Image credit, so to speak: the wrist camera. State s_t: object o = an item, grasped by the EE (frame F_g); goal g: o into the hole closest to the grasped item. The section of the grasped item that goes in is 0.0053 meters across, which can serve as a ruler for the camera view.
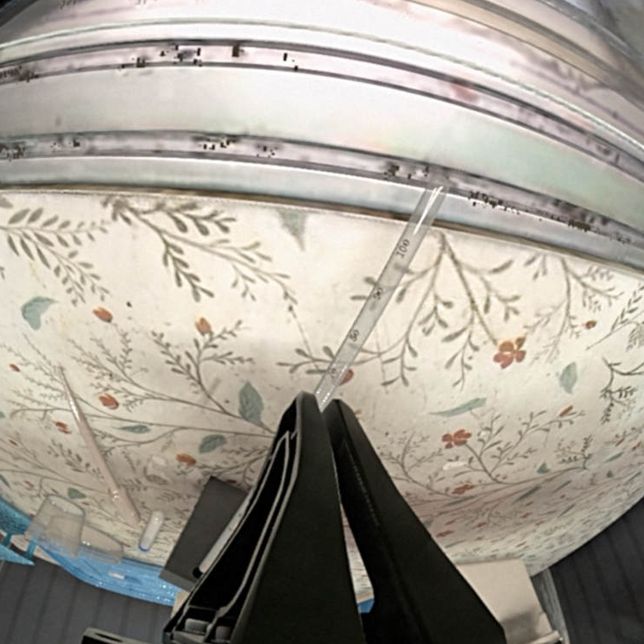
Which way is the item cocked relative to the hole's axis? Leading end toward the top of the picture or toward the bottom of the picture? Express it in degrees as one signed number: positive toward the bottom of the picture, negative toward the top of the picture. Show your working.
Leading end at [203, 569]
50 mm back along its center line: [231, 530]
If it were straight, that would be at [228, 546]
The difference has a component of 17.1 px toward the top of the picture
At about 2.11 px/mm, that's 17.1 / 2.11 = 8.1 mm
Its back end leans asin(8.1 / 50) = 9° that way, so its leading end points toward the bottom of the picture
Final answer: +9
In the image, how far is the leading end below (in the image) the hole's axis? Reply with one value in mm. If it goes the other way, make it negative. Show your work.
Leading end at [203, 569], hole at [198, 573]
Gap along the axis ≈ 0.2 mm
Pushed straight in, it lands at [203, 569]
Its miss has a component of 4.5 px toward the top of the picture
Scale that way ≈ 1.7 px/mm
Offset = 4.5 / 1.7 = 2.6 mm
Final answer: -2.6
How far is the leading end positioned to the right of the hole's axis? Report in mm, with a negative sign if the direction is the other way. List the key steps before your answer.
Leading end at [203, 569], hole at [198, 573]
Gap along the axis ≈ 0.2 mm
Pushed straight in, it lands at [203, 569]
Its miss has a component of 3.9 px to the right
Scale that way ≈ 1.93 px/mm
Offset = 3.9 / 1.93 = 2.0 mm
Final answer: +2.0
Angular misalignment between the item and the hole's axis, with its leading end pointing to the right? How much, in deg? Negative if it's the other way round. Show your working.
Leading end at [203, 569]
50 mm back along its center line: [231, 530]
If it were straight, that would be at [228, 546]
The difference has a component of 2.1 px to the right
At about 2.37 px/mm, that's 2.1 / 2.37 = 0.9 mm
Its back end leans asin(0.9 / 50) = 1° that way, so its leading end points to the left
Final answer: -1
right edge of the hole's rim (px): [205, 574]
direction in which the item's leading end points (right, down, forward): [-0.42, 0.85, 0.31]
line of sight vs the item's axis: 26°
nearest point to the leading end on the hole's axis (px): [198, 573]
